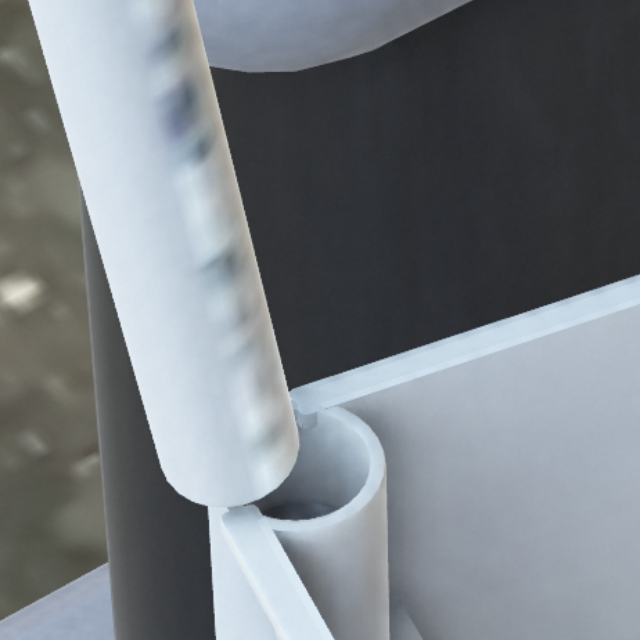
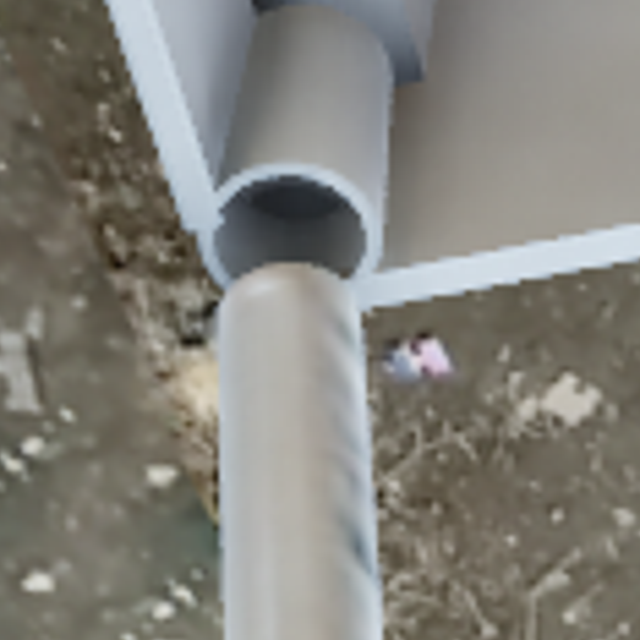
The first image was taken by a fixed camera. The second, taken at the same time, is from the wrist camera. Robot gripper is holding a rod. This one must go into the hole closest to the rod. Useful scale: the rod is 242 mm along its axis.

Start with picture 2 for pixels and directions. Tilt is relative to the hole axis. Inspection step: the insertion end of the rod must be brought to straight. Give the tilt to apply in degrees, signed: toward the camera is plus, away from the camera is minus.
-7°
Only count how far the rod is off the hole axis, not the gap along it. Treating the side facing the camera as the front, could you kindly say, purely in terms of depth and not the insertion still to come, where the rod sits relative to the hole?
Behind it
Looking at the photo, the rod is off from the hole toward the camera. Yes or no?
No
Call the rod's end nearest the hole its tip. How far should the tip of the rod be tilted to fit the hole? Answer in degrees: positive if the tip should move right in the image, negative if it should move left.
+6°
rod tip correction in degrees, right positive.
6
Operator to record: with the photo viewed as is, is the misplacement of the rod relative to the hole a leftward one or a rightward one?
Rightward
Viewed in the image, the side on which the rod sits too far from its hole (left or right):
Right
